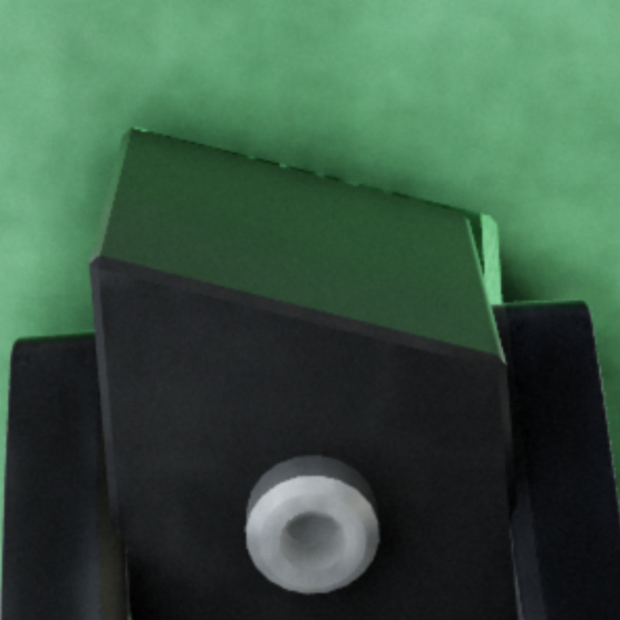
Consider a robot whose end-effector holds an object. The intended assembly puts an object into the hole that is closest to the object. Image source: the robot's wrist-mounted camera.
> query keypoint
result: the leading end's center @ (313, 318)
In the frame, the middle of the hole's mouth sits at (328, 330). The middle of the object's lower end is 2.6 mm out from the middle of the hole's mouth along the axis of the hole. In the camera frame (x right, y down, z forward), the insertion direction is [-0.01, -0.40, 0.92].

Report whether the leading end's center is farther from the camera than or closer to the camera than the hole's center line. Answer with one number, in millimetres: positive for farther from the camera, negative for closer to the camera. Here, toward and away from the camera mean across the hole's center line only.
-2.6
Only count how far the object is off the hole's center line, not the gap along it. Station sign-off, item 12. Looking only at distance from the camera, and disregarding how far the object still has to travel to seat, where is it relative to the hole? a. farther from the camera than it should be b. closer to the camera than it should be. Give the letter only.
b
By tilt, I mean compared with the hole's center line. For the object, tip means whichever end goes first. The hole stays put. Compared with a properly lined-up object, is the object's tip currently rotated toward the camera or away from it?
The tip is rotated 5.9° away from the camera.
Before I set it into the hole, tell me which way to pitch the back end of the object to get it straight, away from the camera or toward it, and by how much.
Away from the camera by 5.9°
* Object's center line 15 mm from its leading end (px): (316, 412)
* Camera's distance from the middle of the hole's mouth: 14.1 cm
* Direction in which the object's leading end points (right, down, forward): [-0.01, -0.30, 0.95]
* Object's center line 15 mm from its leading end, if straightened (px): (316, 433)
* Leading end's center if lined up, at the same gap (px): (329, 348)
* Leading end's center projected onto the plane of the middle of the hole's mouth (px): (312, 301)
